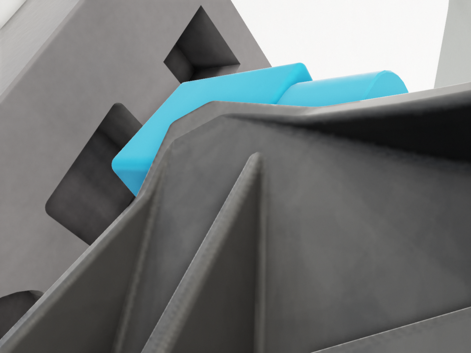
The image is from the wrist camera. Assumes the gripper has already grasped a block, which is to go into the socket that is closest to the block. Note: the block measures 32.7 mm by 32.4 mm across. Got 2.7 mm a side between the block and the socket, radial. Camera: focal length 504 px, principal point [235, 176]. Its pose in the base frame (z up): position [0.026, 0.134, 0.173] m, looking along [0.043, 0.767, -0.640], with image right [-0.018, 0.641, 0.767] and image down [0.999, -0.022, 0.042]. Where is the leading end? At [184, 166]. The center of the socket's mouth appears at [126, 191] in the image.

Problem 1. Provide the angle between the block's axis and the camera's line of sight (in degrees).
40°

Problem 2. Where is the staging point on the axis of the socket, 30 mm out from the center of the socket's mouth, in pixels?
[201, 198]

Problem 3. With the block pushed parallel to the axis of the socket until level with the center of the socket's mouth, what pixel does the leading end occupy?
[127, 164]

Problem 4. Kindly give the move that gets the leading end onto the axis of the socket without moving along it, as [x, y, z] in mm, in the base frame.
[7.9, -0.3, 0.0]

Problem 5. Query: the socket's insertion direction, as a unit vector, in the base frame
[0.00, 0.00, -1.00]

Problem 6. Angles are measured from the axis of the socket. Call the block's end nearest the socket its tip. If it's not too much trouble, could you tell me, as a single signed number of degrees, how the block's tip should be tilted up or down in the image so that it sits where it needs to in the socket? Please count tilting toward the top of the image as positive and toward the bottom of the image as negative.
+2°

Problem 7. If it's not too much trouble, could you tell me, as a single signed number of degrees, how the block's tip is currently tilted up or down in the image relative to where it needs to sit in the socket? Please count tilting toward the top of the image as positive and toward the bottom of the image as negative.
-2°

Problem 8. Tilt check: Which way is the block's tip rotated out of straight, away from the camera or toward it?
The tip is rotated 4° away from the camera.

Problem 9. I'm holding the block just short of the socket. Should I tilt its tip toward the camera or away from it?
Toward the camera.

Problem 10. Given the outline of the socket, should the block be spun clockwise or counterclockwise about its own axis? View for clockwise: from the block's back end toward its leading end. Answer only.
counterclockwise

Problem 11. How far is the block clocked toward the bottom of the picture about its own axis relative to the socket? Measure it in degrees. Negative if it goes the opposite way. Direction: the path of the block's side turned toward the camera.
-9

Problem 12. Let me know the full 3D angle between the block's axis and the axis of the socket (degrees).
5°
